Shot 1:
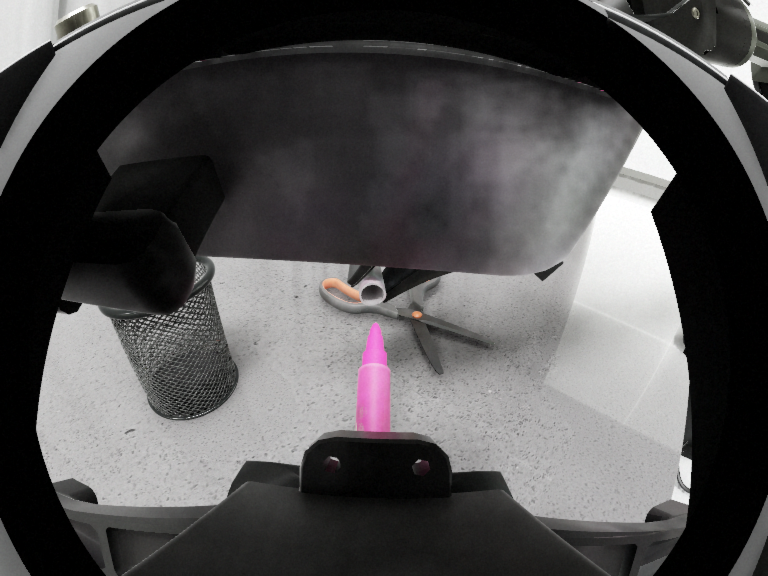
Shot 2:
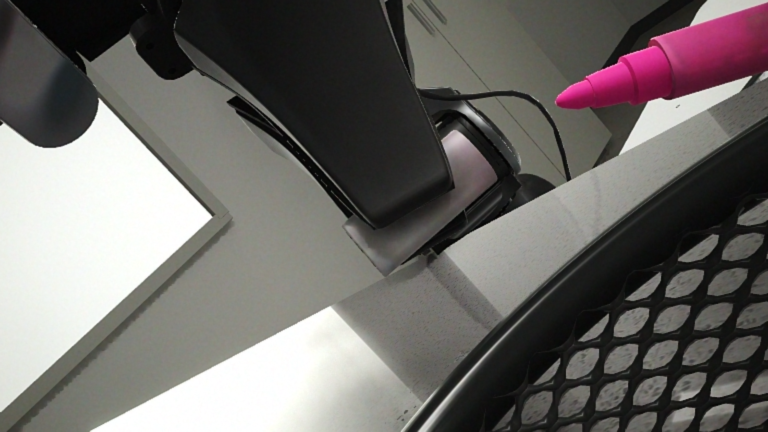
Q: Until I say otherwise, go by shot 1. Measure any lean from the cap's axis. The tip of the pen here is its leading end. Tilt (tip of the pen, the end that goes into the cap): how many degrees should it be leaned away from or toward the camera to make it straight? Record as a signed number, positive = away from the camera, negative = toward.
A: 22°

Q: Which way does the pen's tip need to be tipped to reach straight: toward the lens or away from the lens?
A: Away from the lens, by 22°.

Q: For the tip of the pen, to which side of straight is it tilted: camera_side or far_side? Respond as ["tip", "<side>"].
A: ["tip", "camera_side"]

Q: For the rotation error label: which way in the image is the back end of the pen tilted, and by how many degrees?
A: Left, 9°

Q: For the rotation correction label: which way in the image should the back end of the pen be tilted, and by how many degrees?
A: Right, 9°

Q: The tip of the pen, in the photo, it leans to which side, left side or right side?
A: right

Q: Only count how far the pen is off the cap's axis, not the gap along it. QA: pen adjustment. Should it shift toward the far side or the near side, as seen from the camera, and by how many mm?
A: Near side, 3 mm

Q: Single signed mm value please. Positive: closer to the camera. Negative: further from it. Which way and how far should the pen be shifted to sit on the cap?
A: 3

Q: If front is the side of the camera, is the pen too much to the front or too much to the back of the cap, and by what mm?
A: Too much to the back, 3 mm.
